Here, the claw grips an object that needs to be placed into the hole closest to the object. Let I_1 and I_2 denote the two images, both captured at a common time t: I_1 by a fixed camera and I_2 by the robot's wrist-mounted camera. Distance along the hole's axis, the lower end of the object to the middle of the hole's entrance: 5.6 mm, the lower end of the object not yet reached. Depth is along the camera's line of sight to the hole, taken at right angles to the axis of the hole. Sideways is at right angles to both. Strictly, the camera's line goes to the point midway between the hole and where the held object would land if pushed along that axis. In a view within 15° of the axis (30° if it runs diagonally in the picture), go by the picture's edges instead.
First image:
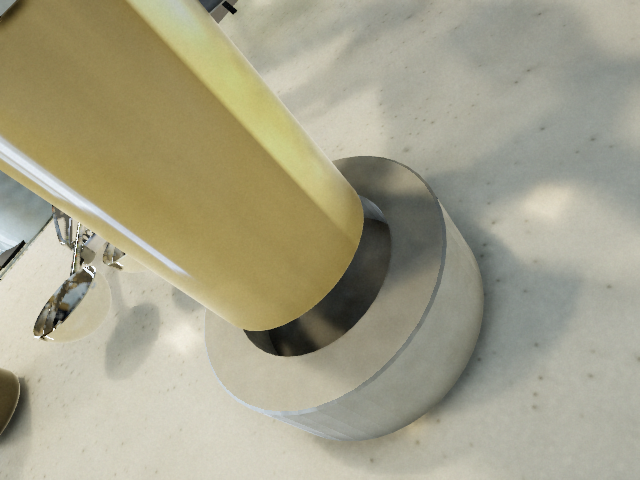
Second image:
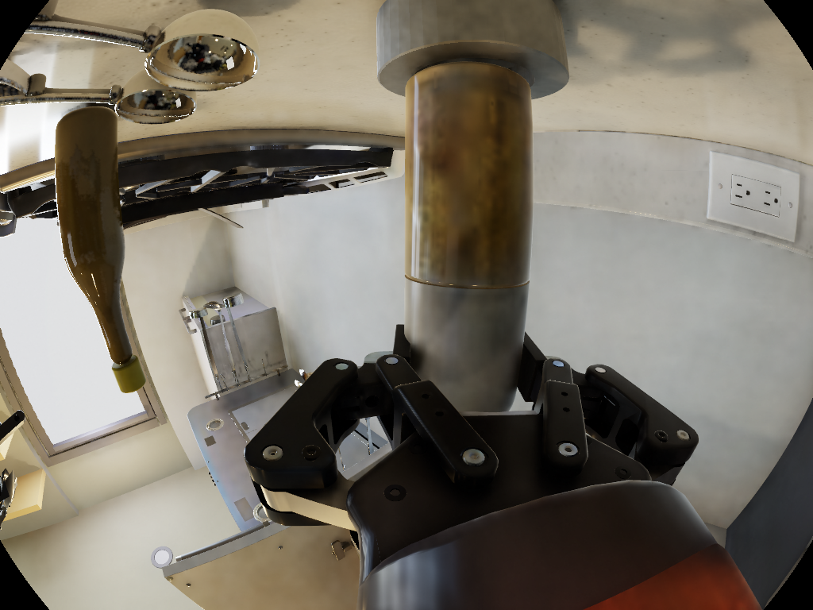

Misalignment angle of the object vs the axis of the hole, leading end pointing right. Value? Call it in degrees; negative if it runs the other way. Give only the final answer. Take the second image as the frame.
1
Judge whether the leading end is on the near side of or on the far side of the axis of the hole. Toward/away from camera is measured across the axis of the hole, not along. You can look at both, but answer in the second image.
Near side
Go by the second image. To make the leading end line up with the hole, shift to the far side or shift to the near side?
Far side
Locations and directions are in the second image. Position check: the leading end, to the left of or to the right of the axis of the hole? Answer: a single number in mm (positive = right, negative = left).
-3
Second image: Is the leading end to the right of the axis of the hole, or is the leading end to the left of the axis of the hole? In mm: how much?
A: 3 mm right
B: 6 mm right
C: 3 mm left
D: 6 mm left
C
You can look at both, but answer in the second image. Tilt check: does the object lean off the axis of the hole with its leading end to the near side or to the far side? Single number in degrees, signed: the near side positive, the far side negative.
-5
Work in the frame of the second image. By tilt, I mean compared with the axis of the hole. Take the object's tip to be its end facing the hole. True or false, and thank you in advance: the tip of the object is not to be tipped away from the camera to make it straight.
True
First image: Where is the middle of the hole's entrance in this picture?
(307, 267)
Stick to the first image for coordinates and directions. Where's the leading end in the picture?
(288, 251)
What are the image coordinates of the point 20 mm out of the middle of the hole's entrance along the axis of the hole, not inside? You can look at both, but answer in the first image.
(269, 235)
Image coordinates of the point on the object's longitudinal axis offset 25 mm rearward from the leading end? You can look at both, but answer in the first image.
(236, 203)
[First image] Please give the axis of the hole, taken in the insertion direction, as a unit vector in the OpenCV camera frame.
[0.54, 0.51, 0.67]
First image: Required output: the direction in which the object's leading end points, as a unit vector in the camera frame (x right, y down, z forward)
[0.57, 0.57, 0.60]
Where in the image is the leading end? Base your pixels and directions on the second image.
(467, 87)
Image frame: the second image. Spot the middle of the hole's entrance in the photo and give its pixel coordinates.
(473, 80)
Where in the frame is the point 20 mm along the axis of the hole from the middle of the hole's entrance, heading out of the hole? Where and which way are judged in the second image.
(475, 118)
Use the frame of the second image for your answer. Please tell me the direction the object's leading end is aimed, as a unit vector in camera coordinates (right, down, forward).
[0.00, -0.97, -0.25]
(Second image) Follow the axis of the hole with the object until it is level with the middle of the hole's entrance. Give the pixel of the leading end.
(467, 77)
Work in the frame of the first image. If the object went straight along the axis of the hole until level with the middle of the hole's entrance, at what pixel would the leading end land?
(298, 259)
